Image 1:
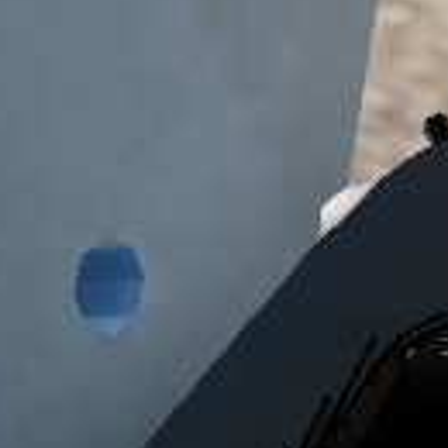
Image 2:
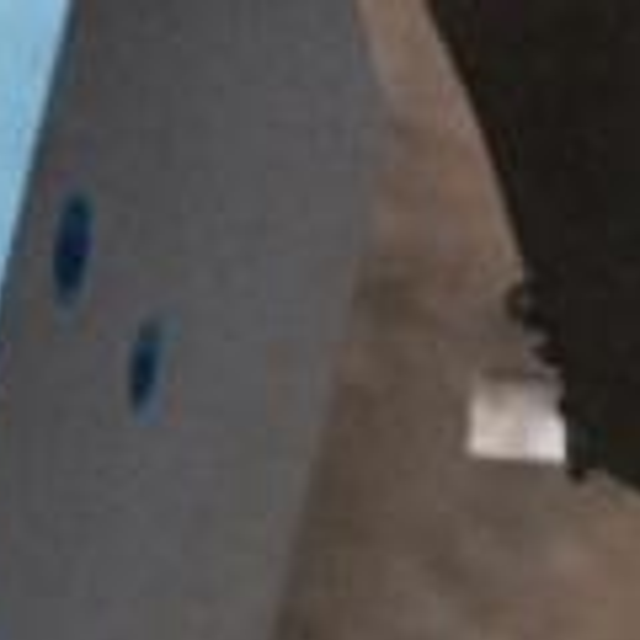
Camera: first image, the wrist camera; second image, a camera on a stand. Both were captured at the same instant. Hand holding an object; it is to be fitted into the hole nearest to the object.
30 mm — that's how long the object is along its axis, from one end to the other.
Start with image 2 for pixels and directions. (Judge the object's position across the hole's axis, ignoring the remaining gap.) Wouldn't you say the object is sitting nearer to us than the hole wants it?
No
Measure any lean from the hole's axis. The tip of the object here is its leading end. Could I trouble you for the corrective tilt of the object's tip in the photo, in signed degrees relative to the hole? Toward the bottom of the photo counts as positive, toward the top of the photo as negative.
-6.2°
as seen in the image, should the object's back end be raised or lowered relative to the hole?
it should be lowered.
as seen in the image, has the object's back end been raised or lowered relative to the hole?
it's been raised.
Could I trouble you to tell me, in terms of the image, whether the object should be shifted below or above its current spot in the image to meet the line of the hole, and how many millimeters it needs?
Below, 0.8 mm
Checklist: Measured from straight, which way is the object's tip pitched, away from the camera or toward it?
The tip is pitched 5.7° toward the camera.
